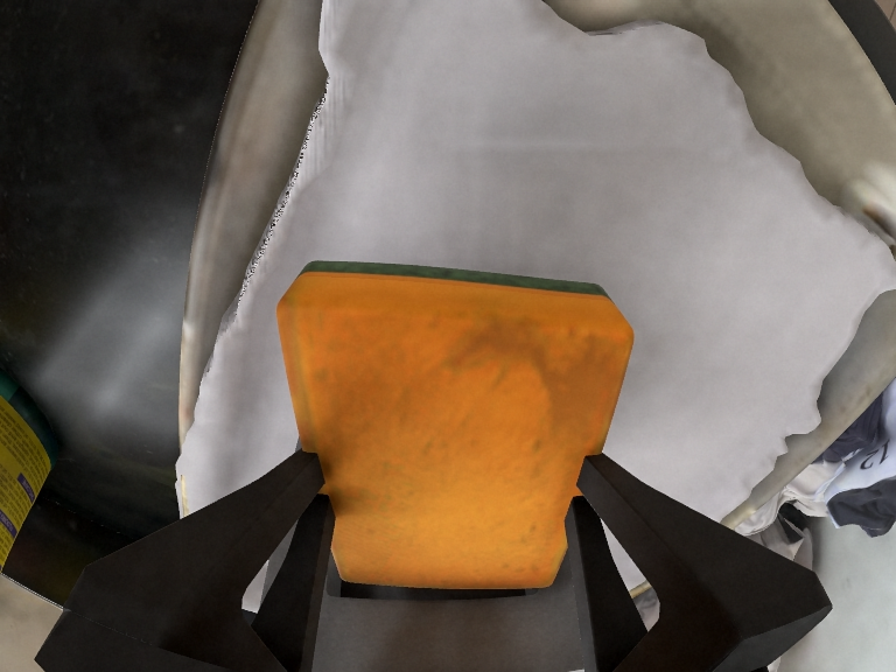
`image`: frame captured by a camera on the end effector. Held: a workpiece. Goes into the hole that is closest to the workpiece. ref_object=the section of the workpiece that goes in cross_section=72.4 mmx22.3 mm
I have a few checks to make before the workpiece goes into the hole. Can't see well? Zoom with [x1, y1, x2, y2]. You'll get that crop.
[180, 172, 680, 672]
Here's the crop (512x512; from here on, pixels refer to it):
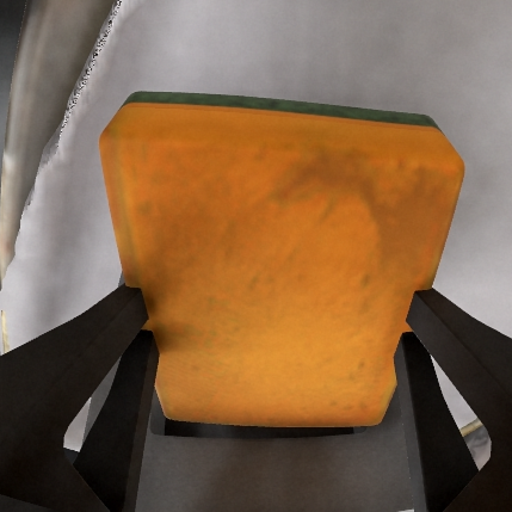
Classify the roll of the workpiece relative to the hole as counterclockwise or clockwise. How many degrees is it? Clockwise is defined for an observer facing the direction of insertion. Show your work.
Across its leading end, its midline runs from (171, 395) to (374, 400)
Matched to the hole, that would run from (171, 398) to (373, 397)
So it's rolled about 2° clockwise
Final answer: 2 degrees clockwise
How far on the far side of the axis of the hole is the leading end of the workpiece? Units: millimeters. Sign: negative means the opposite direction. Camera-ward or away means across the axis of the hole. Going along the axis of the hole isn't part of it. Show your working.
Leading end at (273, 401), hole at (257, 405)
Gap along the axis ≈ 5.0 mm
Pushed straight in, it lands at (273, 407)
Its miss has a component of 1.5 px closer to the camera
Scale that way ≈ 2.52 px/mm
Offset = 1.5 / 2.52 = 0.6 mm
Final answer: -0.6
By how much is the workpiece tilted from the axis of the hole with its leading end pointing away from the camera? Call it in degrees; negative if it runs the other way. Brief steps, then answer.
Leading end at (273, 401)
50 mm back along its center line: (279, 307)
If it were straight, that would be at (275, 323)
The difference has a component of 16.8 px farther from the camera
At about 3.15 px/mm, that's 16.8 / 3.15 = 5.3 mm
Its tail end leans asin(5.3 / 50) = 6° that way, so its leading end points closer to the camera
Final answer: -6
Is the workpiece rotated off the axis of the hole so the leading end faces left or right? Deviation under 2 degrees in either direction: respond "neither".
neither
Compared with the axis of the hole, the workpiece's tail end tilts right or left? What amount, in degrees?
1 degree right
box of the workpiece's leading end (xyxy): [166, 370, 378, 427]
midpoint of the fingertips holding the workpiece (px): (277, 286)
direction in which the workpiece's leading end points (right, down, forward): [-0.03, 0.86, 0.51]
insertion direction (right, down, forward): [-0.01, 0.80, 0.60]
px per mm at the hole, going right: 2.9
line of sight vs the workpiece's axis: 30 degrees
